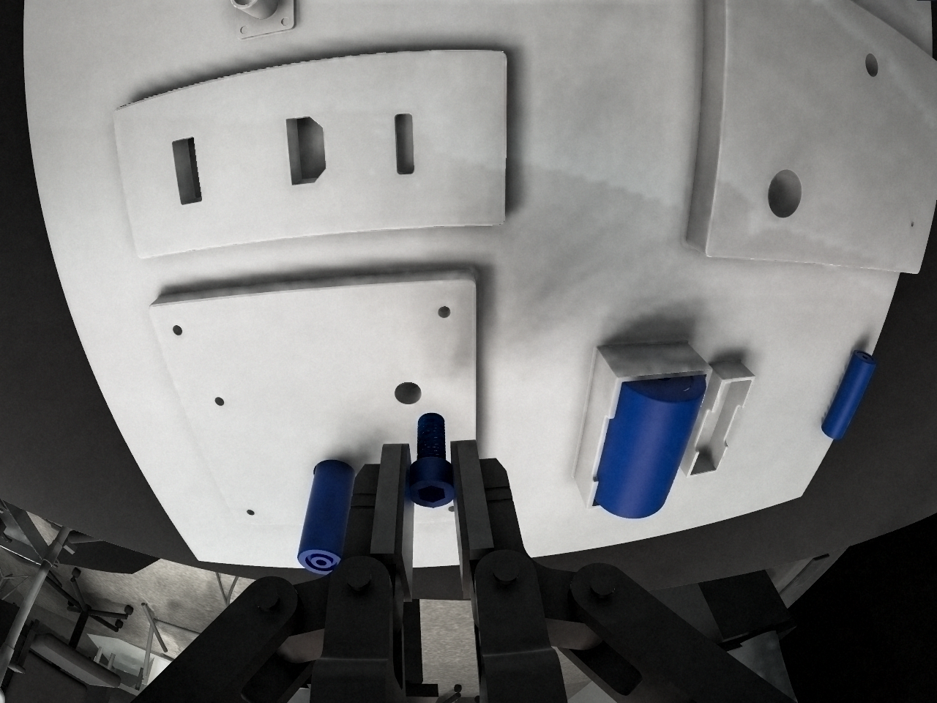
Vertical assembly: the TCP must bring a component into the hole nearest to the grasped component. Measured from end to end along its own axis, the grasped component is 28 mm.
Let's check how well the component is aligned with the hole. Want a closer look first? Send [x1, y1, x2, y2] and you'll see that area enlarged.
[370, 340, 530, 500]
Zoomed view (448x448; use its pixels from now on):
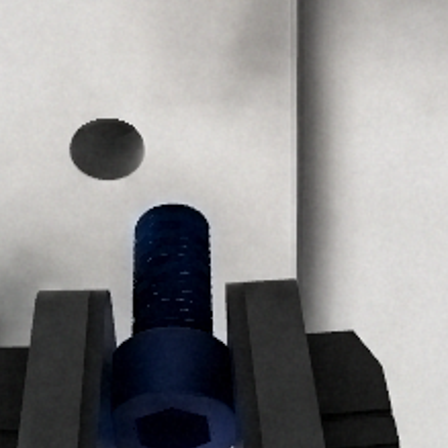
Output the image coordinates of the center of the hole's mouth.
[107, 150]
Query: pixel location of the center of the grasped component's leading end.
[171, 227]
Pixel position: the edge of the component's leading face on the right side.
[209, 227]
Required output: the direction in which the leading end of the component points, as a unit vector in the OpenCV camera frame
[-0.07, -0.57, 0.82]
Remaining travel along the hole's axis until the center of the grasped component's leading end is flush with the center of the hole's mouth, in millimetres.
15 mm
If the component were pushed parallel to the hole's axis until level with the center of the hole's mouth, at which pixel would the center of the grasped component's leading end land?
[168, 148]
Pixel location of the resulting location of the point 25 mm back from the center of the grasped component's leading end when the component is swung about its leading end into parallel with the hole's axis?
[179, 391]
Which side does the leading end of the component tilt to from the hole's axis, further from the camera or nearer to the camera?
nearer
